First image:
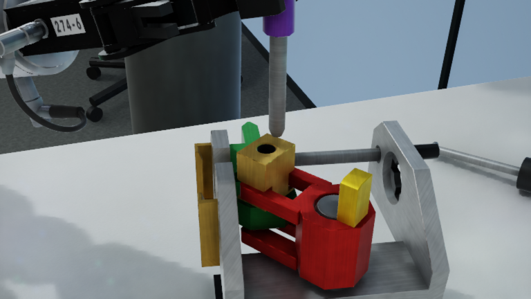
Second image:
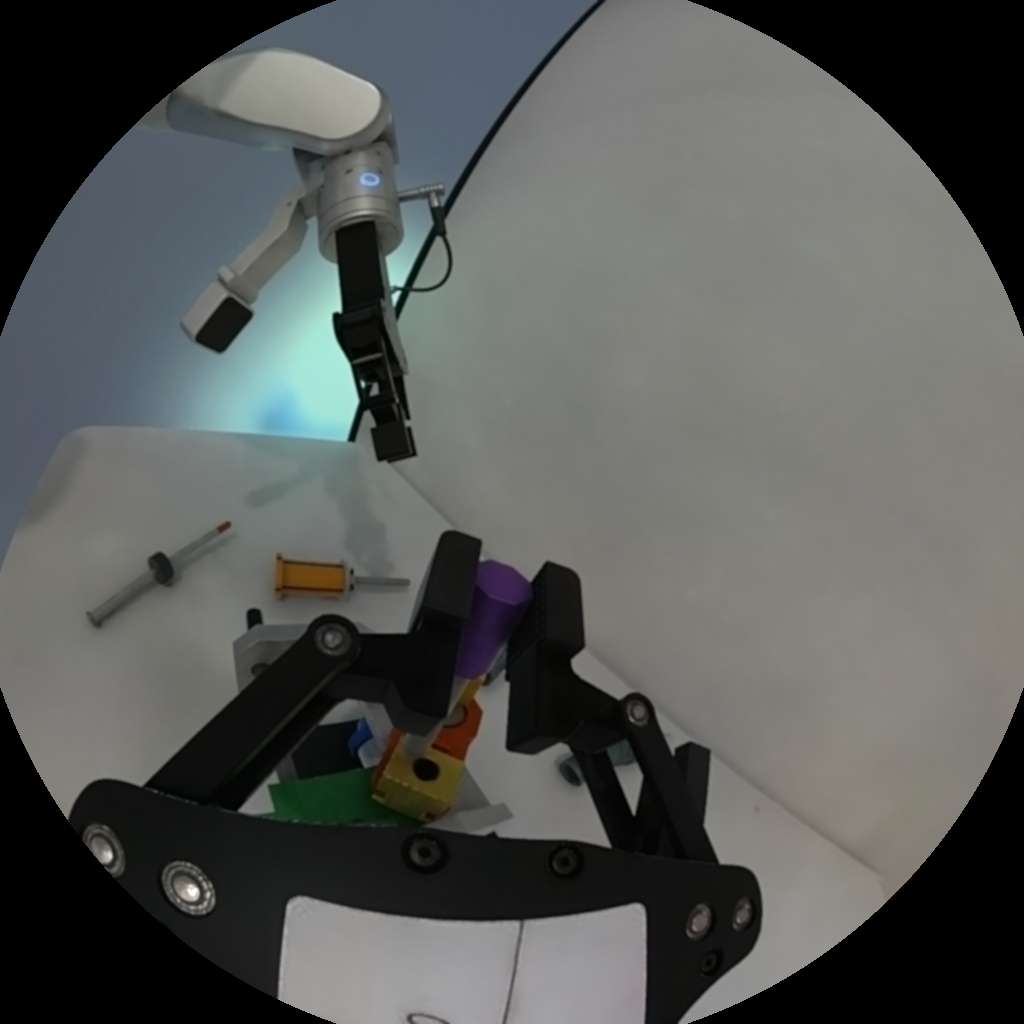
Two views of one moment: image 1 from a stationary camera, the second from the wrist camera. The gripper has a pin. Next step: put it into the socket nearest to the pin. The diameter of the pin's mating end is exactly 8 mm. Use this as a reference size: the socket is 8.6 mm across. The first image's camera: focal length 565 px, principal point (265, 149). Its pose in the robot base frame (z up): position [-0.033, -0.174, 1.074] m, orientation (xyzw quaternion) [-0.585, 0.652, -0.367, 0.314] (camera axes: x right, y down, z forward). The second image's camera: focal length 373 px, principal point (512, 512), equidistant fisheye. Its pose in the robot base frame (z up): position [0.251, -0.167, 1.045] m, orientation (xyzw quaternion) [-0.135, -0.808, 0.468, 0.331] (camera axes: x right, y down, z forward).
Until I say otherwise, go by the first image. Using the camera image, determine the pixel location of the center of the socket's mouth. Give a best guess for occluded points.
(266, 148)
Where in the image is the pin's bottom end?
(276, 135)
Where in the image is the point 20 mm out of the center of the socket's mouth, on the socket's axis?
(267, 112)
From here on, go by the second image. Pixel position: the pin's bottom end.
(411, 752)
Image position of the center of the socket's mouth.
(426, 769)
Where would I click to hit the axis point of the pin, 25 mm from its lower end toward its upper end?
(431, 716)
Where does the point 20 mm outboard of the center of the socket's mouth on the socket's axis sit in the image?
(443, 743)
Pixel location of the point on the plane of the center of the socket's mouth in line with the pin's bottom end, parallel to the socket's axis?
(408, 758)
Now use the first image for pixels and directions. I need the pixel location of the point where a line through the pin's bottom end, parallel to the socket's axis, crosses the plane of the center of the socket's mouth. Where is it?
(276, 143)
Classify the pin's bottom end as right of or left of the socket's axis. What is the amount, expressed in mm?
4.9 mm right
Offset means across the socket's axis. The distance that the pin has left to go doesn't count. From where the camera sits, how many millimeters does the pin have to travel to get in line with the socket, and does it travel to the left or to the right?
4.9 mm, to the left
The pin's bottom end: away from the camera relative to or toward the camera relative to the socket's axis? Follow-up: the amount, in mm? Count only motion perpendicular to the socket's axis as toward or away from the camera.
4.7 mm away
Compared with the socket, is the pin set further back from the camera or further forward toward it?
Further back
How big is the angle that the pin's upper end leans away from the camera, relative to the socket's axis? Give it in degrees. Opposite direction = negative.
1
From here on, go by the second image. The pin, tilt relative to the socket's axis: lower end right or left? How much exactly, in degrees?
0°
